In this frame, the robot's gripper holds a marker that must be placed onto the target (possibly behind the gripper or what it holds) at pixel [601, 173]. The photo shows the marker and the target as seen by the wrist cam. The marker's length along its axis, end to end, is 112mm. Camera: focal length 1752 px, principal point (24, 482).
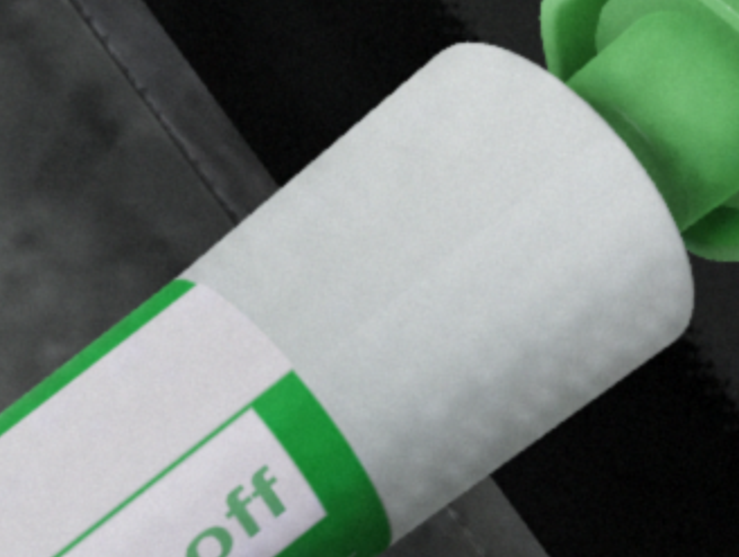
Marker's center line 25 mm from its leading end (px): (179, 492)
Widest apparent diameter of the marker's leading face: 370 px
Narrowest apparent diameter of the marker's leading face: 160 px
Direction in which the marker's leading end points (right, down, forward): [0.79, -0.61, 0.09]
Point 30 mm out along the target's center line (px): (156, 526)
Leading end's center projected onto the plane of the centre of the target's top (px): (590, 169)
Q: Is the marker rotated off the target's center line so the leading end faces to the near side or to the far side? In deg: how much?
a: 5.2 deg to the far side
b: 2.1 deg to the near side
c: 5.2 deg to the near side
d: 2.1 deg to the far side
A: c
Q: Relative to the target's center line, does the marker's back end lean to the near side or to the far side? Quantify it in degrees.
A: Far side, 5.2 deg
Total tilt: 5.2 deg
